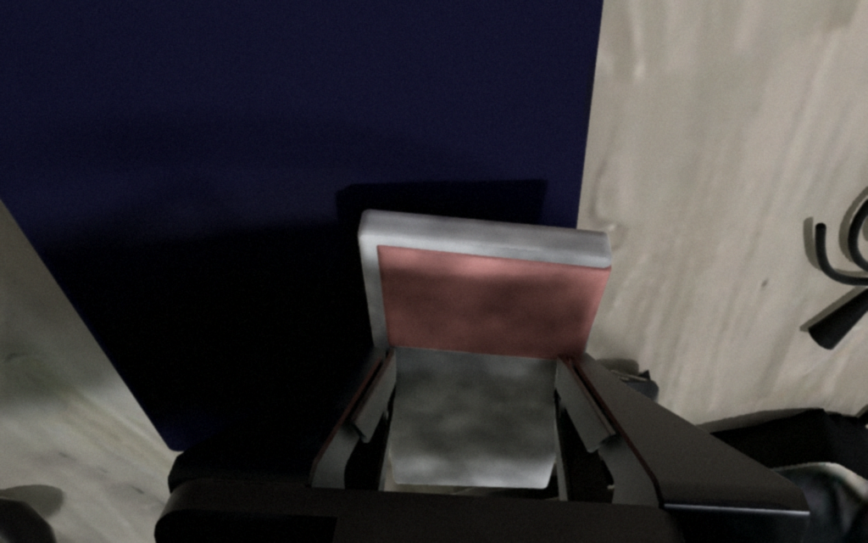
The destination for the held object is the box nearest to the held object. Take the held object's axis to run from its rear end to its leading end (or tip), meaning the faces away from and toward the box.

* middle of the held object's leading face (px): (482, 358)
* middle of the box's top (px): (346, 275)
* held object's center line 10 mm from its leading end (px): (482, 391)
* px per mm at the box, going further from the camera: 2.6
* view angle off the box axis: 50 degrees
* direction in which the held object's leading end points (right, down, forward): [0.07, -0.71, 0.70]
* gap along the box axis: 21 mm
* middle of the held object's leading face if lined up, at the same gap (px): (358, 346)
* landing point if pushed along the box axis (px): (462, 292)
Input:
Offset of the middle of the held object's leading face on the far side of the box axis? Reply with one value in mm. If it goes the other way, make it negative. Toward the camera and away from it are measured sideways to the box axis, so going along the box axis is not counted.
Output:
18
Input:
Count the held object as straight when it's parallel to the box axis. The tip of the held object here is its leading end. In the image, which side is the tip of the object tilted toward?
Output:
Right
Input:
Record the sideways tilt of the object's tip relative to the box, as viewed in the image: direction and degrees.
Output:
Right, 15°
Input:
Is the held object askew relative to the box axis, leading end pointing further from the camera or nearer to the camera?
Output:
further
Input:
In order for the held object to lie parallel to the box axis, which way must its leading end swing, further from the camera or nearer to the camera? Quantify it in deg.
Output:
nearer, 7 degrees
